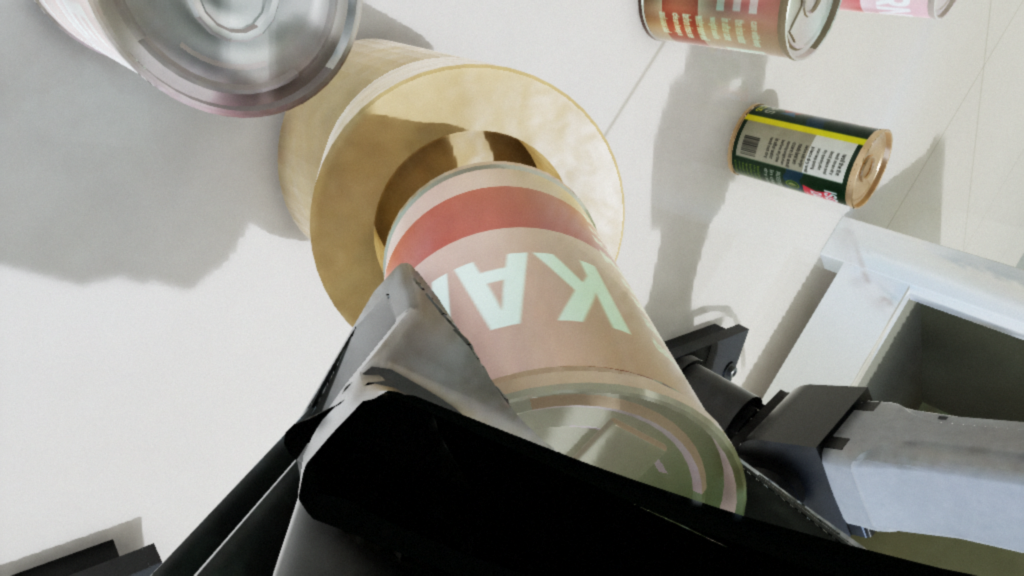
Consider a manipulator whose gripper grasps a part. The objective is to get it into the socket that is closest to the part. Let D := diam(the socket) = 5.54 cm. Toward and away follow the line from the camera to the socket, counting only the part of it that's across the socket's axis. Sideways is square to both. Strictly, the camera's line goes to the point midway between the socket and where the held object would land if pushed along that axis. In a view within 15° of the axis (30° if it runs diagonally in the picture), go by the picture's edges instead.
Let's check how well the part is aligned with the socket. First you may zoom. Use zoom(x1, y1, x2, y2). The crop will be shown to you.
zoom(290, 20, 730, 460)
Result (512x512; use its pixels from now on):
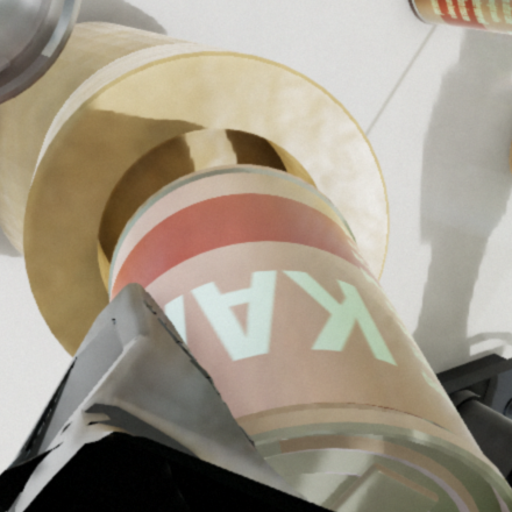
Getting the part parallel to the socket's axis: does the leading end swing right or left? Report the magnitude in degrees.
Left, 8°
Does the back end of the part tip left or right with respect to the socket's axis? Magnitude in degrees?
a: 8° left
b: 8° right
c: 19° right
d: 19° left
a
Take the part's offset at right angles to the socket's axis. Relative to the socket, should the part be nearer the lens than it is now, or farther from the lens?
Nearer
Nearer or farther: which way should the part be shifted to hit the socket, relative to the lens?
Nearer
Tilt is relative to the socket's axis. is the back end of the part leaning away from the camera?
yes
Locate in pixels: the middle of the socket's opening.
(217, 248)
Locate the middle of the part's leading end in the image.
(236, 285)
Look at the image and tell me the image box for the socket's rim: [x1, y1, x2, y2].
[97, 128, 328, 353]
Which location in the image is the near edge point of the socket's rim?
(156, 145)
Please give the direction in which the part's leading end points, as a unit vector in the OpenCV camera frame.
[-0.13, -0.49, 0.86]
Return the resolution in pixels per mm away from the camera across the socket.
4.0
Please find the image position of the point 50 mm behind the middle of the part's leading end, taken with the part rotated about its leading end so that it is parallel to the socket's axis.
(303, 398)
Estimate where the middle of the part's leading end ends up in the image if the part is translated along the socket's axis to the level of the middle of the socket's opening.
(220, 257)
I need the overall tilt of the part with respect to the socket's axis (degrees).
9°
